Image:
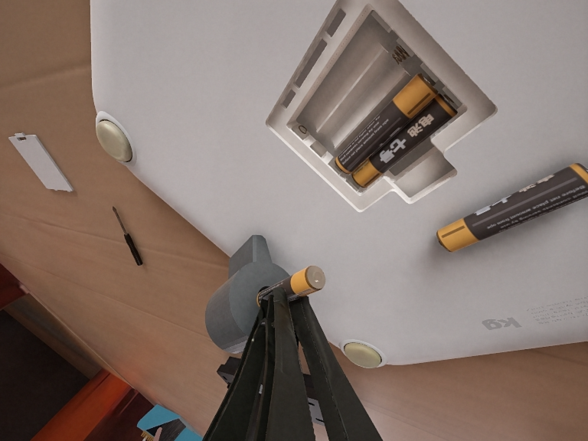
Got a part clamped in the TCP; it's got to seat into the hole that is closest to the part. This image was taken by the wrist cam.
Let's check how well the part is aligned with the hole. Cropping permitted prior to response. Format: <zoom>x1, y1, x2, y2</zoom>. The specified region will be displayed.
<zoom>230, 250, 330, 350</zoom>
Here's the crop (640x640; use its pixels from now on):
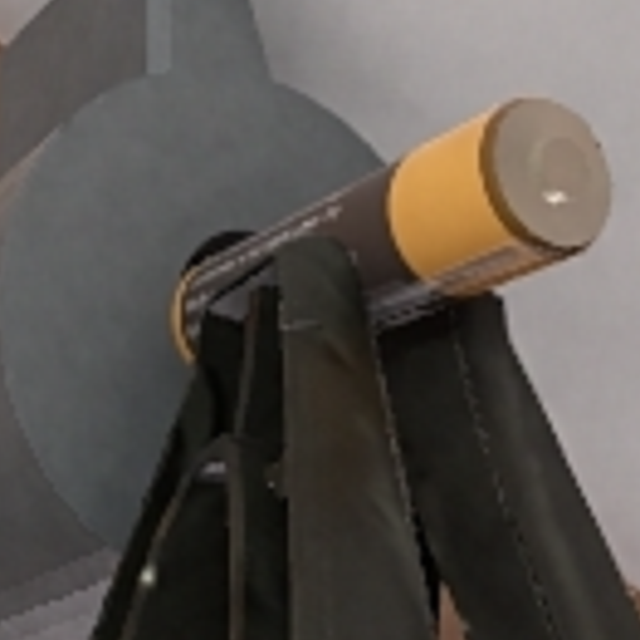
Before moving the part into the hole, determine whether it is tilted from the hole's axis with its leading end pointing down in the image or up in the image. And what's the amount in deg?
Up, 2.8°
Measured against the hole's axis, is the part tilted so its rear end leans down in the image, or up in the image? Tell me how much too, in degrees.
Down, 2.8°
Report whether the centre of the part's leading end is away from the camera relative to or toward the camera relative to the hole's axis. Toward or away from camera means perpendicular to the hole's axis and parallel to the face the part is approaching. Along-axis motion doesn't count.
Toward
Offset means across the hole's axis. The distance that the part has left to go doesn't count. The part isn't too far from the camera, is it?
No, it isn't.
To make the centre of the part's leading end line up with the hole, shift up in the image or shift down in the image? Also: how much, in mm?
Up, 0.1 mm
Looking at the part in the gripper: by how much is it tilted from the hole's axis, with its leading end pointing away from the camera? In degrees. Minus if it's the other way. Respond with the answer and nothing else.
2.7
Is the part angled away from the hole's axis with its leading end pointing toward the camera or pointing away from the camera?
Away
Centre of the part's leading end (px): (223, 322)
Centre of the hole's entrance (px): (247, 306)
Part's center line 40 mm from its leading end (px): (518, 187)
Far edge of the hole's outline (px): (303, 274)
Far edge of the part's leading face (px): (270, 295)
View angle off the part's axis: 30.0°
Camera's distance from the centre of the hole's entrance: 13.3 cm
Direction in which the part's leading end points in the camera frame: [-0.56, 0.45, 0.70]
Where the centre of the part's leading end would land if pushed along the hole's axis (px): (217, 326)
